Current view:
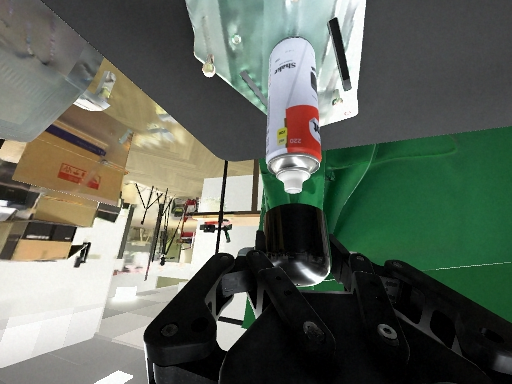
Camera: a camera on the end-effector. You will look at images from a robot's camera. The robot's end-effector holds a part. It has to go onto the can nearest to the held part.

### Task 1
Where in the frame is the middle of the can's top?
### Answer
(293,191)
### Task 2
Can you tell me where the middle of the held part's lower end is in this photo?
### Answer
(294,219)
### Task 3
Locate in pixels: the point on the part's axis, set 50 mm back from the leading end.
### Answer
(296,280)
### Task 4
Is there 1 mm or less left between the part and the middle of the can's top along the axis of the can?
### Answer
no
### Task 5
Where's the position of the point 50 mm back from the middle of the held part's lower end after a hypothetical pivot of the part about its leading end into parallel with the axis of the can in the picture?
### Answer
(294,281)
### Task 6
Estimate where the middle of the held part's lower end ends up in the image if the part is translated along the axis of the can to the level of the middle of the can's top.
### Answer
(293,191)
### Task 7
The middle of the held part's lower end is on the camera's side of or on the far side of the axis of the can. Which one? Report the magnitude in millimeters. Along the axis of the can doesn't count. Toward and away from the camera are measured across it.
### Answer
Unclear from this view: somewhere between 11.0 mm to the camera's side and 2.0 mm to the far side. A closer look or another angle would help.
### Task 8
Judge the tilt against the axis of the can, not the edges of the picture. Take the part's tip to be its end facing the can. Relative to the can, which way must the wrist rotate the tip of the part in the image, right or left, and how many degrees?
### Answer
Right, 2 degrees
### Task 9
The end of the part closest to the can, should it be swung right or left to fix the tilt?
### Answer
It should be swung right.
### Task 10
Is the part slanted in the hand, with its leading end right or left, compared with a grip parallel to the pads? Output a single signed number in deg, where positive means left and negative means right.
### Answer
-2
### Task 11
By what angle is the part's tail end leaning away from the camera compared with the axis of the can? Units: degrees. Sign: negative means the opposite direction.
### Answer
-17
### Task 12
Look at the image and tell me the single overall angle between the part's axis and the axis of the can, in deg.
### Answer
17°
